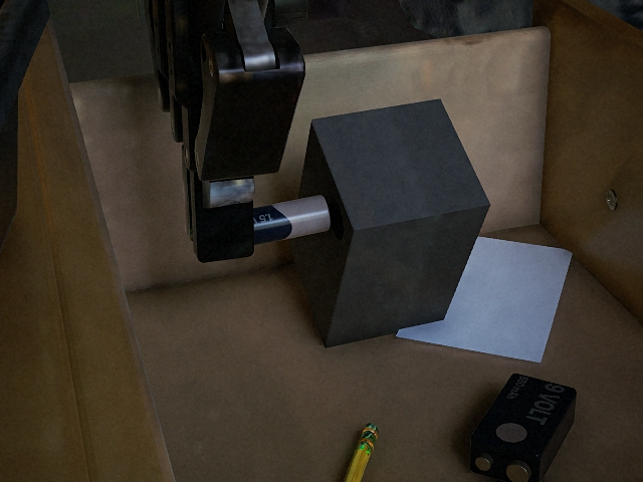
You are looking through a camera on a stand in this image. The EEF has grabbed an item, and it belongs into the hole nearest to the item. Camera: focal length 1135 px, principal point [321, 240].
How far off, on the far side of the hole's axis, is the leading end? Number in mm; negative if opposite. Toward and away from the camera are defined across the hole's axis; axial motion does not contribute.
1.2
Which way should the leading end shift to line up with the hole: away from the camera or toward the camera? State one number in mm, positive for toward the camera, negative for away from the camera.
1.2
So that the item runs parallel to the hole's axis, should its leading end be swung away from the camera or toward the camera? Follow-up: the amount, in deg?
Away, 1 degree
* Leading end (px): [327, 212]
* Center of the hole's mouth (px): [336, 219]
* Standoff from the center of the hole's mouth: 2.5 mm
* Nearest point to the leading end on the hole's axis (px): [330, 220]
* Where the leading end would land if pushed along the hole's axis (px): [333, 210]
